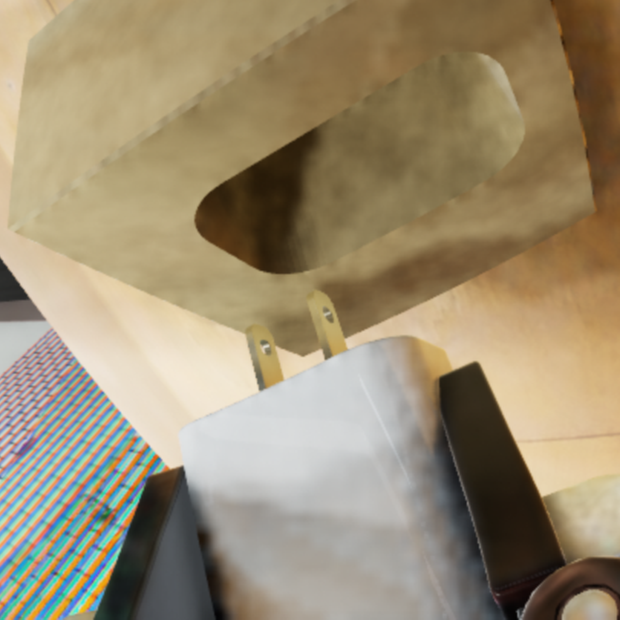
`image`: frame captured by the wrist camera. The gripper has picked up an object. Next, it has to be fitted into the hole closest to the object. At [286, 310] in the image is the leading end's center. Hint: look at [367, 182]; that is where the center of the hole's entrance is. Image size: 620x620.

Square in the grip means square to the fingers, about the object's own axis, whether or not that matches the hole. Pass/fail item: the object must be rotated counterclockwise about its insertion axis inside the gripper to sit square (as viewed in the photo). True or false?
False

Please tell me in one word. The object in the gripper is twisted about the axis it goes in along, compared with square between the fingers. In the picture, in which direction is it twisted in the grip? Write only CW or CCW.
CCW

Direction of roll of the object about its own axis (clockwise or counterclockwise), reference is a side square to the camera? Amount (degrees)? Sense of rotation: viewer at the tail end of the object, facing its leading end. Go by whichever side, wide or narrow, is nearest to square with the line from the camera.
counterclockwise, 28°

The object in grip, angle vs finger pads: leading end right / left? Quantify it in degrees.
0°

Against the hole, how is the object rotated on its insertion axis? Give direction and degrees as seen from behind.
Anticlockwise 4°

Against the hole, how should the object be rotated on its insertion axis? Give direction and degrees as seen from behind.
Clockwise 4°

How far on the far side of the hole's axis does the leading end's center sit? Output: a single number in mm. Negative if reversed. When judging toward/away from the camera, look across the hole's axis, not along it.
+27

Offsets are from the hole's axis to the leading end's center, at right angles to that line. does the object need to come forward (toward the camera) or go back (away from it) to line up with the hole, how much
forward, 27 mm

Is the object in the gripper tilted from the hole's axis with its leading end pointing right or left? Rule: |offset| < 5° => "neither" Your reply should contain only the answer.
neither

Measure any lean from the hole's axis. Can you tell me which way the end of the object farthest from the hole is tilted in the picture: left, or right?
Right
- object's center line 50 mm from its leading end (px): [370, 608]
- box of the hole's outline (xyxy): [195, 51, 524, 272]
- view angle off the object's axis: 65°
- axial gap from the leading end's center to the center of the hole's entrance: 2 mm
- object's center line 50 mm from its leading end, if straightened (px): [357, 611]
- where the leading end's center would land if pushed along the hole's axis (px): [284, 302]
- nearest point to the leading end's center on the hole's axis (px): [371, 192]
